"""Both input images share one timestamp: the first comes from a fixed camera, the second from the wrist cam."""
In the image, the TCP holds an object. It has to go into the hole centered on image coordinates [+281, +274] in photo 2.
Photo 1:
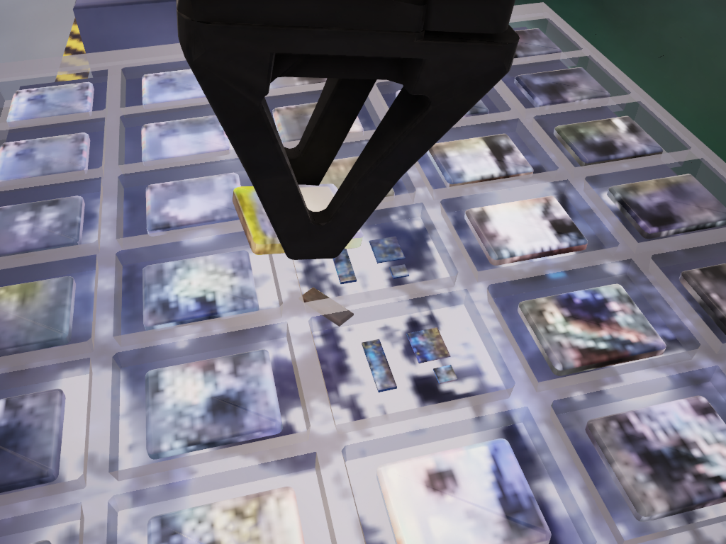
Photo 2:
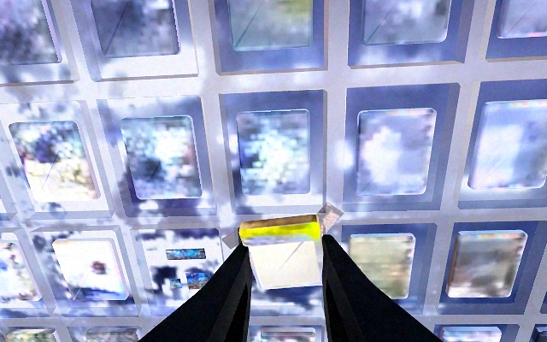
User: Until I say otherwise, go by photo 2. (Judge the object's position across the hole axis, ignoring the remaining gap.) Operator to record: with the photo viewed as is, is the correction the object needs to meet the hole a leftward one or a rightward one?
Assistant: Leftward
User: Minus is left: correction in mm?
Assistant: -2 mm
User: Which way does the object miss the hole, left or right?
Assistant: right
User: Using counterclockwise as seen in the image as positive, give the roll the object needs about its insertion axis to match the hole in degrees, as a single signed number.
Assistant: -7
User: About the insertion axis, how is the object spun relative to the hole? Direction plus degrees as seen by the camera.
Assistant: CCW 7°
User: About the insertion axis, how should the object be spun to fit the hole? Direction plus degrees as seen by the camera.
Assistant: CW 7°
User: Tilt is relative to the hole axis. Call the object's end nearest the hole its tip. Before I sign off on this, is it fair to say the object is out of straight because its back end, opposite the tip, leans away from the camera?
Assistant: Yes
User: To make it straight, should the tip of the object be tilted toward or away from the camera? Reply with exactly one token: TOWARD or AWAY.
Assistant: AWAY
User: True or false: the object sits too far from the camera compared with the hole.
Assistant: False
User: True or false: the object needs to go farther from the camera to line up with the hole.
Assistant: True
